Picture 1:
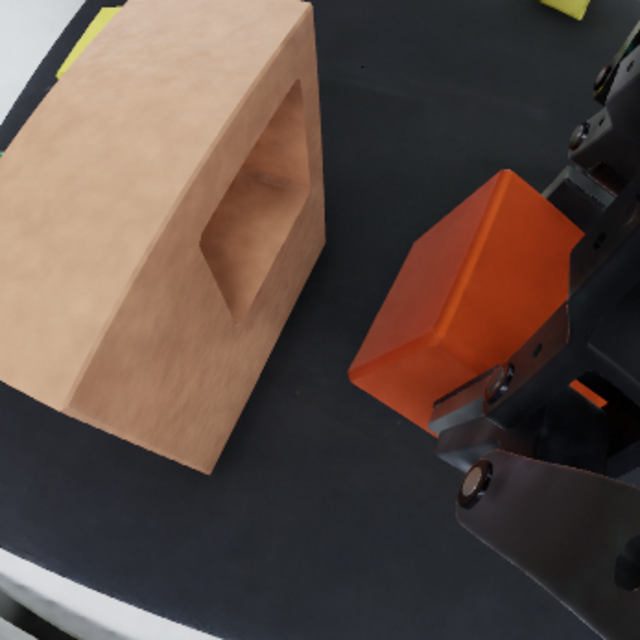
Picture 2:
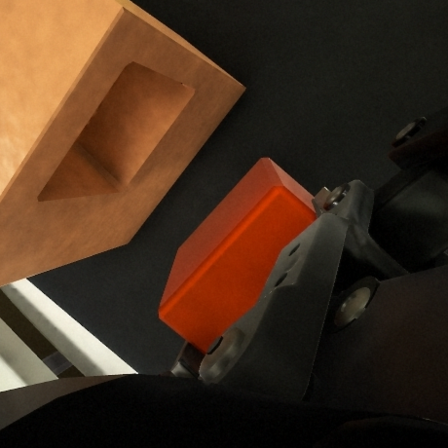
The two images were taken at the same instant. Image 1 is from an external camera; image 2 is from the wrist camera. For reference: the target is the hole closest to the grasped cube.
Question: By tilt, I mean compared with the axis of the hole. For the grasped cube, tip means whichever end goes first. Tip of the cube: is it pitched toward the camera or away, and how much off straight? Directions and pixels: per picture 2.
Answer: Toward, 19°

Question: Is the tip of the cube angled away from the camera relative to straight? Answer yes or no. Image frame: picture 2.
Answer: no

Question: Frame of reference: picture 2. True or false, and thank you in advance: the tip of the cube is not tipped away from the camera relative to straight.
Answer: True

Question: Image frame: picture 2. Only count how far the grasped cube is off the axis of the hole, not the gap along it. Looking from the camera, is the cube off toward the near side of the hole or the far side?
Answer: Far side

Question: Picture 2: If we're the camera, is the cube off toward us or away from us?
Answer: away from us
